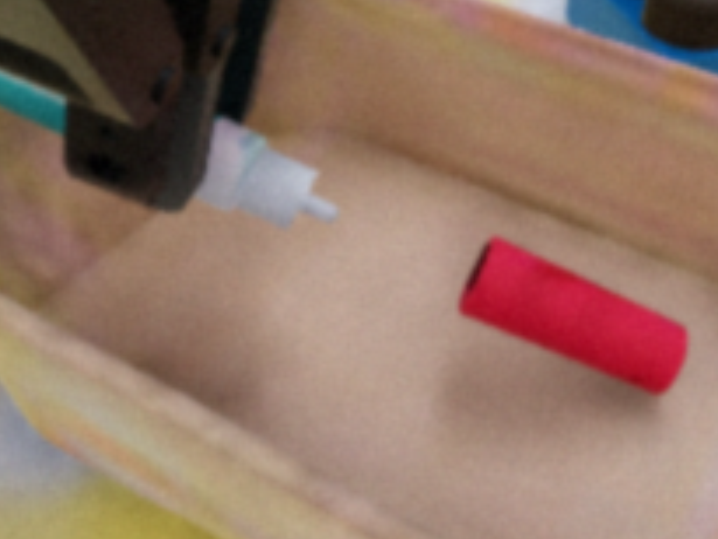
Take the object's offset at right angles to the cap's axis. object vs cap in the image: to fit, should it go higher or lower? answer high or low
high
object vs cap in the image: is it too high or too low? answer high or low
low
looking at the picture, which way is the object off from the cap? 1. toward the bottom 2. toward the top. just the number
1
